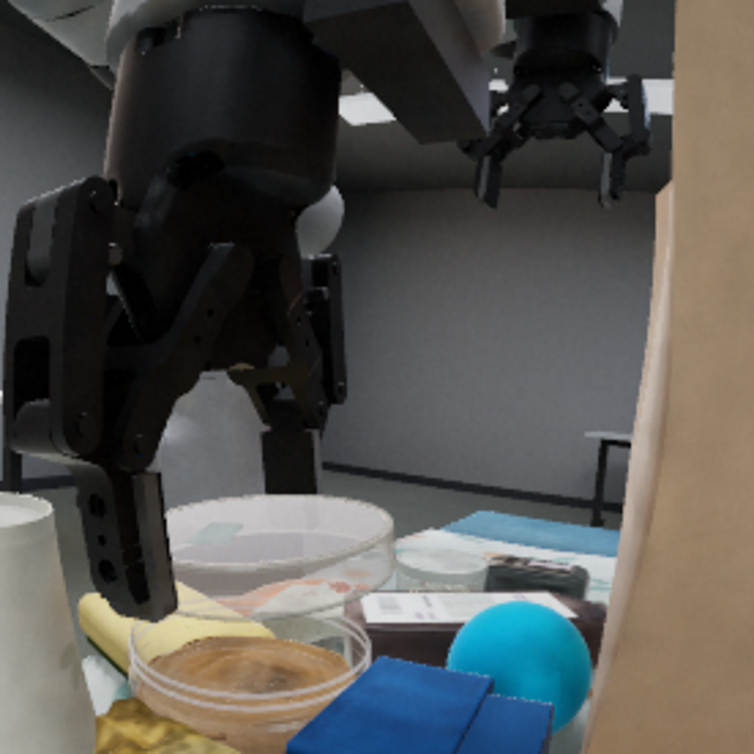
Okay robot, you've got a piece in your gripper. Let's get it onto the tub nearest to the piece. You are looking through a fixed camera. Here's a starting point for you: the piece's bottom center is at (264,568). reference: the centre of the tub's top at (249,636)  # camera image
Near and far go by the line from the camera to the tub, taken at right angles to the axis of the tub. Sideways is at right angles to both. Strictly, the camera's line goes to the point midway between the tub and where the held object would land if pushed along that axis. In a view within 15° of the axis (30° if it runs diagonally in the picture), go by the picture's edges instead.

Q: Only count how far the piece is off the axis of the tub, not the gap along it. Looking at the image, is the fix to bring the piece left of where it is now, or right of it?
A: The fix is to bring it left.
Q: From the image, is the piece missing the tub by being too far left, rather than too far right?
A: No
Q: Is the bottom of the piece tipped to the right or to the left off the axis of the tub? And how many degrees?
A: right, 6.5°
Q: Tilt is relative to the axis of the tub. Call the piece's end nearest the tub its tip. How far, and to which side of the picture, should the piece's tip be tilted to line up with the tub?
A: 6.5° to the left
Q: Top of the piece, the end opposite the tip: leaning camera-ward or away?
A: Camera-ward
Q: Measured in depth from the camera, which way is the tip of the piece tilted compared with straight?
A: Away from the camera
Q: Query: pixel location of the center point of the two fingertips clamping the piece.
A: (235,576)
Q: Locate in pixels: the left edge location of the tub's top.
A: (129,631)
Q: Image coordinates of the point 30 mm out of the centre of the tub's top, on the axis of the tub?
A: (248,547)
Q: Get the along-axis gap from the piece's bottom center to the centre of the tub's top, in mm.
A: 24.2 mm
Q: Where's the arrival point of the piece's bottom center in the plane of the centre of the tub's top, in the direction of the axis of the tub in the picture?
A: (265,639)
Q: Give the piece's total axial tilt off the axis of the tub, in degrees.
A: 6.6°
